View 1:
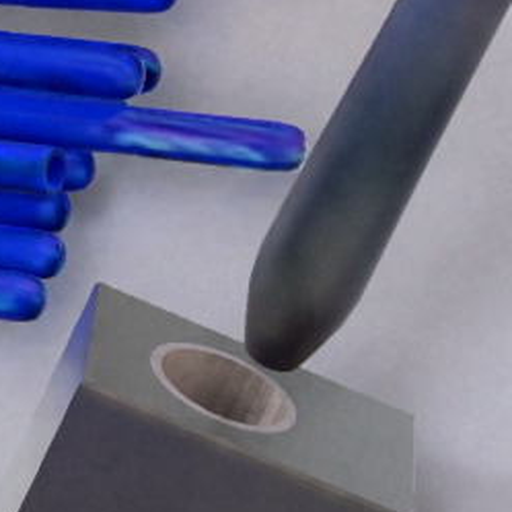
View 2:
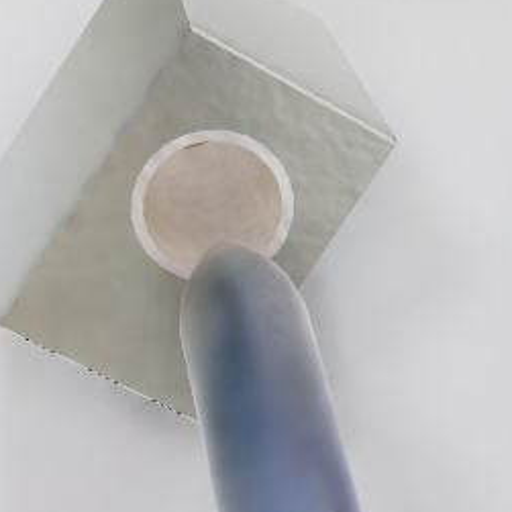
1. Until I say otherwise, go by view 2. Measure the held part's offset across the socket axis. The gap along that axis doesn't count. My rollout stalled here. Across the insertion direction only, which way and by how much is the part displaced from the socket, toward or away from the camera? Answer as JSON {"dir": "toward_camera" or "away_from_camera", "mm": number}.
{"dir": "away_from_camera", "mm": 5.3}
